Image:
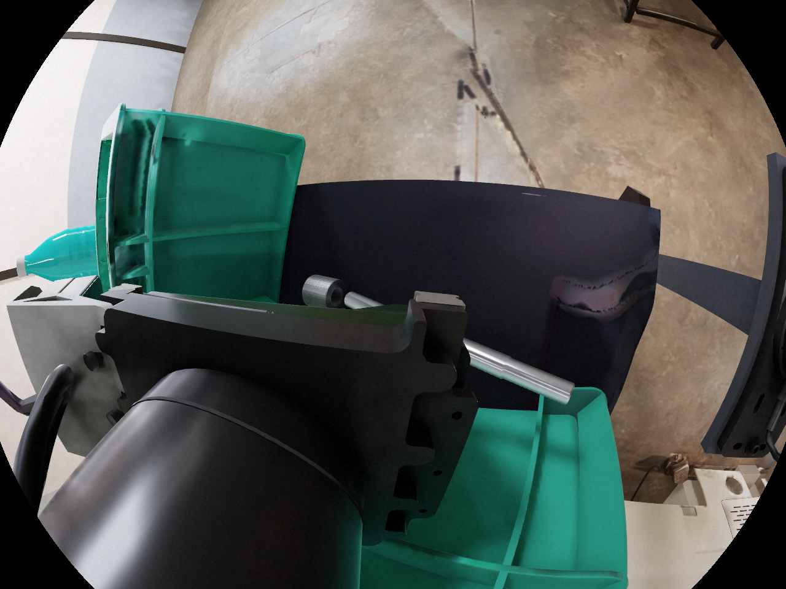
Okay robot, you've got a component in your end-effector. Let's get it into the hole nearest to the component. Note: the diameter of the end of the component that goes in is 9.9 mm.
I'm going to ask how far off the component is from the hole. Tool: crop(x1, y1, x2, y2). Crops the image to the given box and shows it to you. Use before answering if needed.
crop(300, 250, 400, 350)
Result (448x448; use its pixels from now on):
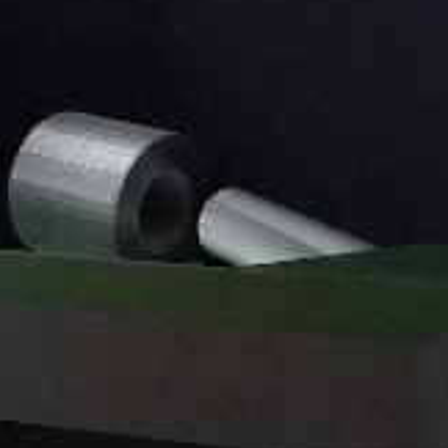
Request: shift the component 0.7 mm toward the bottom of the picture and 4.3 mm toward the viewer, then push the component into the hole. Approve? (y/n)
No. Tilt the component's tail end 7° toward the top of the picture and 12° away from the viewer, pivoting on its leading end. Then make that move, and push it straight in.
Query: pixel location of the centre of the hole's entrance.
(165, 210)
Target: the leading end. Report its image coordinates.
(222, 219)
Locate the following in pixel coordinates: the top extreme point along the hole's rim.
(175, 169)
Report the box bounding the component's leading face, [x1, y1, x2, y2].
[194, 185, 249, 253]
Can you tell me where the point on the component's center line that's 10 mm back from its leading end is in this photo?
(268, 240)
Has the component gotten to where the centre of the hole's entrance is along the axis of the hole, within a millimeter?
no
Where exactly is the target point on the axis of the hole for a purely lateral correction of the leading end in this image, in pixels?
(203, 220)
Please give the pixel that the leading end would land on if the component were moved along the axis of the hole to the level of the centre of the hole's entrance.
(184, 210)
